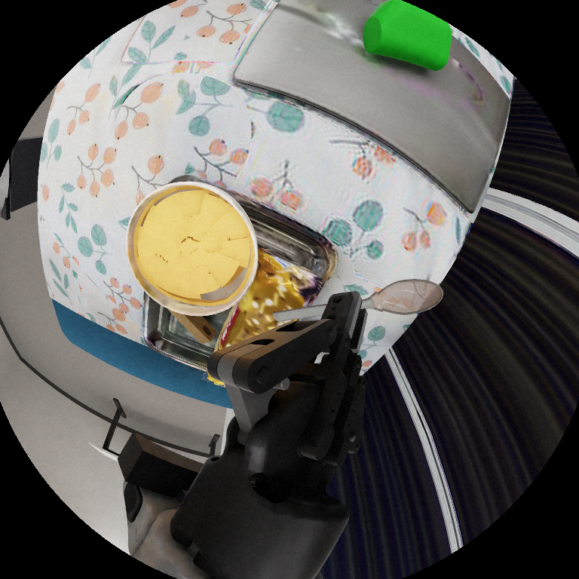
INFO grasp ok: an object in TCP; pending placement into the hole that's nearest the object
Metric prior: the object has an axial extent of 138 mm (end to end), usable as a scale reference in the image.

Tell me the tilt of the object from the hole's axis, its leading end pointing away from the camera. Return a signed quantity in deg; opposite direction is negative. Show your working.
If it were straight, the object would be seen about 57° from end-on
It's seen about 50° from end-on
Its tail end leans 57 - 50 = 7° towards the camera, so its leading end points away from the camera
=> 7

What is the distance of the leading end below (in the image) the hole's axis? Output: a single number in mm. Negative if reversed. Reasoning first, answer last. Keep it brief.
Leading end at (274, 317), hole at (207, 330)
Gap along the axis ≈ 97.4 mm
Pushed straight in, it lands at (207, 332)
Its miss has a component of 2.0 px down in the image
Scale that way ≈ 0.85 px/mm
Offset = 2.0 / 0.85 = 2.4 mm
=> 2.4

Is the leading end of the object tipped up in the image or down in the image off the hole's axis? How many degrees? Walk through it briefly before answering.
Leading end at (274, 317)
50 mm back along its center line: (324, 310)
If it were straight, that would be at (326, 304)
The difference has a component of 5.3 px down in the image
At about 1.28 px/mm, that's 5.3 / 1.28 = 4.1 mm
Its tail end leans asin(4.1 / 50) = 5° that way, so its leading end points up in the image
=> Up, 5 deg
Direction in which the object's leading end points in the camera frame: [-0.80, 0.17, 0.57]
